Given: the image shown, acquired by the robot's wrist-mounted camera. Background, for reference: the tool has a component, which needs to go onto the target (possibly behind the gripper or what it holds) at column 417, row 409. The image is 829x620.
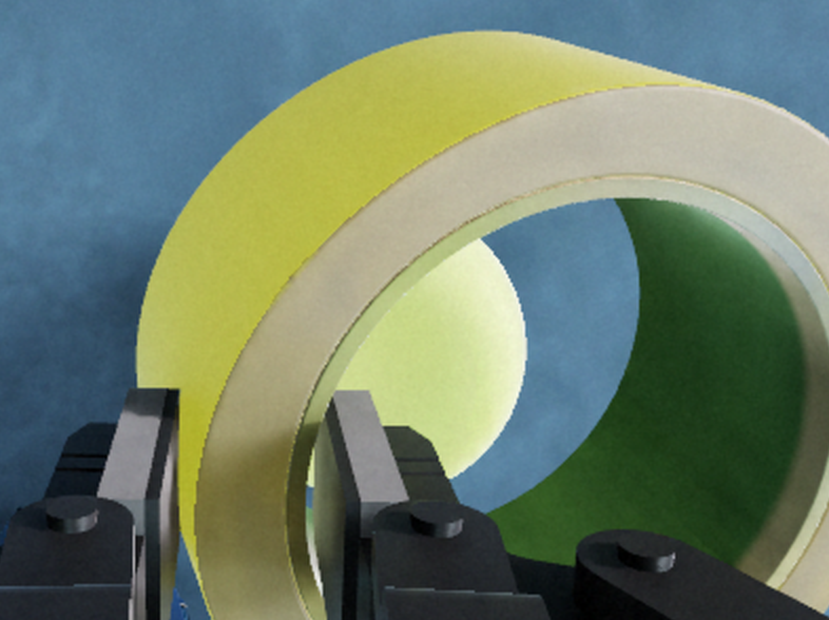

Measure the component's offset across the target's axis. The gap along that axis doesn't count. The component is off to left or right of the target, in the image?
Left

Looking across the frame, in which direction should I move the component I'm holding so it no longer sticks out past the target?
To the right.

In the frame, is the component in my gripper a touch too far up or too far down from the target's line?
up

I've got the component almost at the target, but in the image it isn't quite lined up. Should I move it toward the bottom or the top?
bottom

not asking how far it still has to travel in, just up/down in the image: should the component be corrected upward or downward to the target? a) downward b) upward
a

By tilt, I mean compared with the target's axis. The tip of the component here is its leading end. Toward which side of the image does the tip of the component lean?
Left

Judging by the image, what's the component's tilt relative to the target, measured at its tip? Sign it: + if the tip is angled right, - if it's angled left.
-3°
